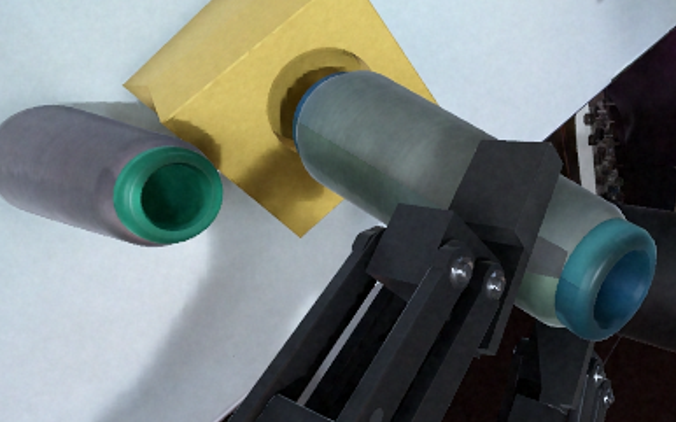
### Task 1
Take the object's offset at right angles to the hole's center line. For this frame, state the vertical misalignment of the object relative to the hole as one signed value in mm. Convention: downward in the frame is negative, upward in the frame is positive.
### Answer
+2.6 mm
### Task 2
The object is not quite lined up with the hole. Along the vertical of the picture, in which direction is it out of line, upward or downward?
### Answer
Upward
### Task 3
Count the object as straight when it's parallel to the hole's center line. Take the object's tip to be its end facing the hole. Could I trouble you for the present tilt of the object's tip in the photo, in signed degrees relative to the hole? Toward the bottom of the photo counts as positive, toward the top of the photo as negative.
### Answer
+4°
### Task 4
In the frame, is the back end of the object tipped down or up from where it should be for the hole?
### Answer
up
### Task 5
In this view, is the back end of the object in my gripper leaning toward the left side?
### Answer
No
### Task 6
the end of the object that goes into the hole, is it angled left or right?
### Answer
left
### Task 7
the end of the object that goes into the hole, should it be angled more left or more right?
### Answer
right
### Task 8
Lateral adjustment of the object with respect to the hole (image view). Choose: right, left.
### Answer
Right
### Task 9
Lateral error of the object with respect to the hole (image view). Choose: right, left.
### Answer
Left
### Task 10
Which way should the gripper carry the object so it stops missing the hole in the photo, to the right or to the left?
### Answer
It should carry it to the right.
